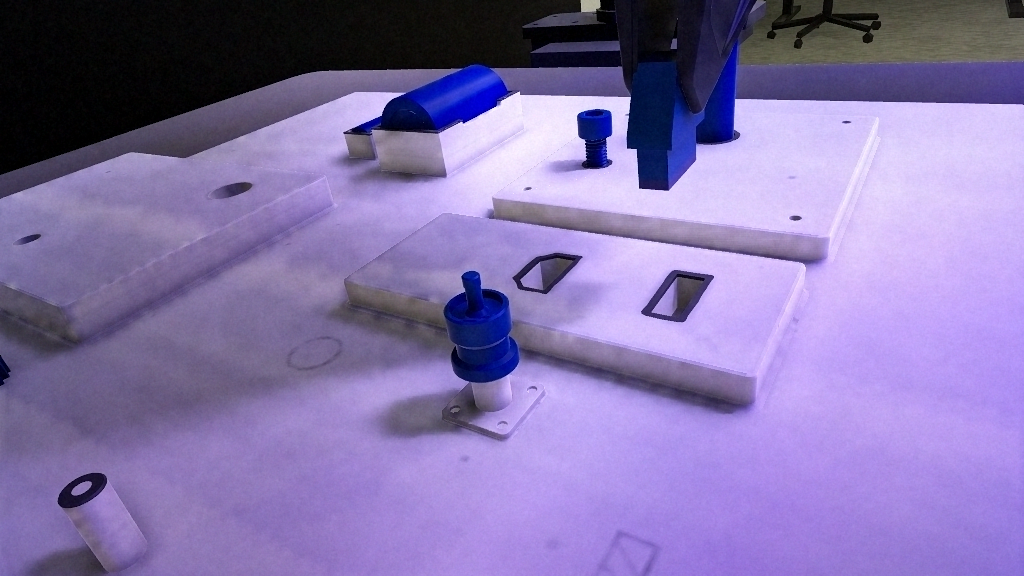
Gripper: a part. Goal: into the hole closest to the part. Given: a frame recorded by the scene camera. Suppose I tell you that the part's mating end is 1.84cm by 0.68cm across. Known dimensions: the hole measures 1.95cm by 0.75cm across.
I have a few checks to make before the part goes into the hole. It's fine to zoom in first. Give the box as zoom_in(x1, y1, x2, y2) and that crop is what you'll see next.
zoom_in(500, 30, 860, 390)
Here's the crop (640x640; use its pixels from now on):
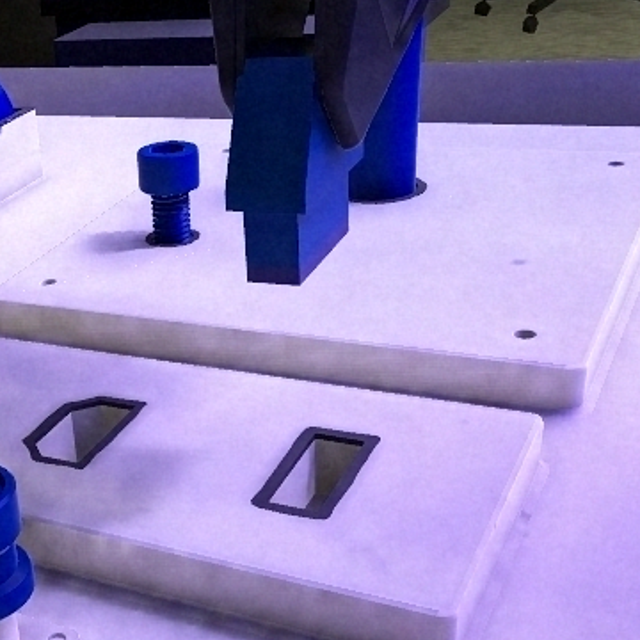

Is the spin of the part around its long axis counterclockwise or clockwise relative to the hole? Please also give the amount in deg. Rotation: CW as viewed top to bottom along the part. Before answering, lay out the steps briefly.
Across its bottom, its midline runs from (274, 254) to (325, 257)
Matched to the hole, that would run from (274, 253) to (325, 257)
So it's rolled about 1° counterclockwise
So: 1° counterclockwise

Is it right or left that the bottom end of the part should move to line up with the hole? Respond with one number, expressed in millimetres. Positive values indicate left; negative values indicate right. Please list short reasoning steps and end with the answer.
Bottom at (299, 255), hole at (316, 470)
Gap along the axis ≈ 30.6 mm
Pushed straight in, it lands at (301, 463)
Its miss has a component of 15.1 px left
Scale that way ≈ 7.45 px/mm
Offset = 15.1 / 7.45 = 2.0 mm
So: -2.0

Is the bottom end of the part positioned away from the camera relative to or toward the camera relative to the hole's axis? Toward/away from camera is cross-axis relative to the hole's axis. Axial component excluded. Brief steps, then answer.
Bottom at (299, 255), hole at (316, 470)
Gap along the axis ≈ 30.6 mm
Pushed straight in, it lands at (301, 463)
Its miss has a component of 7.1 px away from the camera
Scale that way ≈ 3.77 px/mm
Offset = 7.1 / 3.77 = 1.9 mm
So: Away

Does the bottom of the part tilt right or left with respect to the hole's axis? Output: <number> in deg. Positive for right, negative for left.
+1
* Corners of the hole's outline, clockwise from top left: (314, 432), (366, 441), (318, 512), (263, 501)
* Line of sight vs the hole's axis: 58°
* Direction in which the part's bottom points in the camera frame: [0.15, 0.85, 0.50]
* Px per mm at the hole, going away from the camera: 3.8
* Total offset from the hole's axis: 2.8 mm
